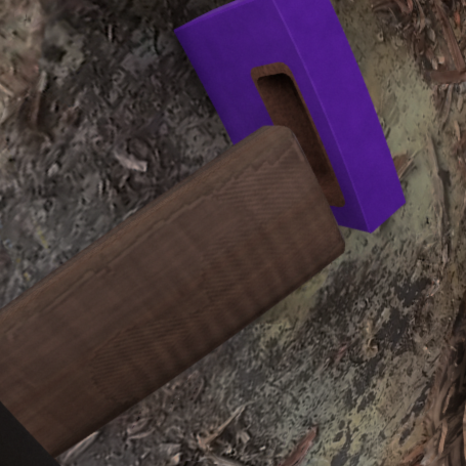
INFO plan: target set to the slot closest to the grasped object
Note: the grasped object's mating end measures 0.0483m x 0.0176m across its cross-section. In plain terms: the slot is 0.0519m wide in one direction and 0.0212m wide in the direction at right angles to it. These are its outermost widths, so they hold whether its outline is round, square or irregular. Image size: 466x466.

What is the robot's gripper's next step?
Tilt the grasped object's back end 7° toward the viewer, pivoting on its leading end. Turn it 2° clockwise, as seen from its back end. Shift the grasped object 16 mm toward the top of the picture and 18 mm away from the viewer. Then guide it straight in.
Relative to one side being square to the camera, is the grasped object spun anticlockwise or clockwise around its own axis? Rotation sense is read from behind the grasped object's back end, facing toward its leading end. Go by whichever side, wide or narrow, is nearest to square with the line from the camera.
Clockwise
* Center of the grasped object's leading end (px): (310,186)
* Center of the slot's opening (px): (299,137)
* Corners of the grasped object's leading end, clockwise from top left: (267,123), (293,124), (350,250), (323,239)
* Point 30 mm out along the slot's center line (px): (240,178)
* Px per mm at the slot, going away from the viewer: 1.4
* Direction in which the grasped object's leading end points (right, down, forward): [0.82, -0.58, 0.02]
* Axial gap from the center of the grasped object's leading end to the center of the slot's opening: 20 mm
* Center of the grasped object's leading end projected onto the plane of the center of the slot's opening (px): (348,157)
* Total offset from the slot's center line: 24 mm
